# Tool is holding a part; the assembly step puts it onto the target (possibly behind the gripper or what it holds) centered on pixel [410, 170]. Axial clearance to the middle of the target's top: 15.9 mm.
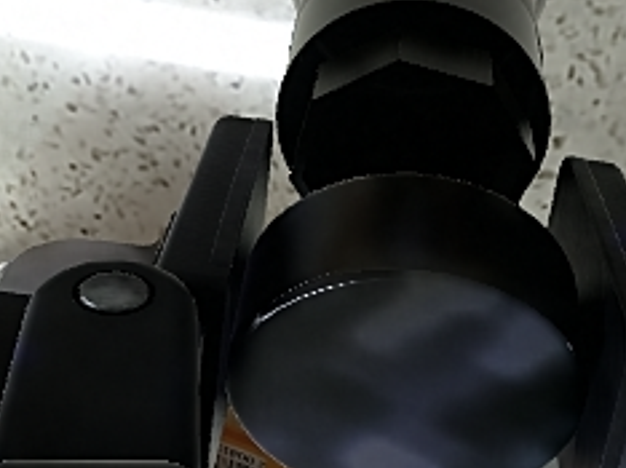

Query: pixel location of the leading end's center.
[408, 294]
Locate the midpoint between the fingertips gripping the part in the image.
[407, 213]
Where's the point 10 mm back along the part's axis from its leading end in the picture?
[405, 377]
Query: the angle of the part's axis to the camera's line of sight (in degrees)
47 degrees
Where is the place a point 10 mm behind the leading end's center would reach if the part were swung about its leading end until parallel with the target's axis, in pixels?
[405, 365]
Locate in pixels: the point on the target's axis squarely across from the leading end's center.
[406, 258]
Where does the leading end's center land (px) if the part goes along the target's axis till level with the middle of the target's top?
[411, 203]
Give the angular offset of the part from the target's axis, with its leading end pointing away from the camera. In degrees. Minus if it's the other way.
-9
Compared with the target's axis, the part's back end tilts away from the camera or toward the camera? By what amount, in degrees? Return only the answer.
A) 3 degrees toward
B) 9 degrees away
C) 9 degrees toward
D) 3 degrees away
B
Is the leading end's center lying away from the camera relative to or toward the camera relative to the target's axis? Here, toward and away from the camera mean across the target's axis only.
away
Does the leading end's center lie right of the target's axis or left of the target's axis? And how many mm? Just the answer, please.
right, 0.3 mm
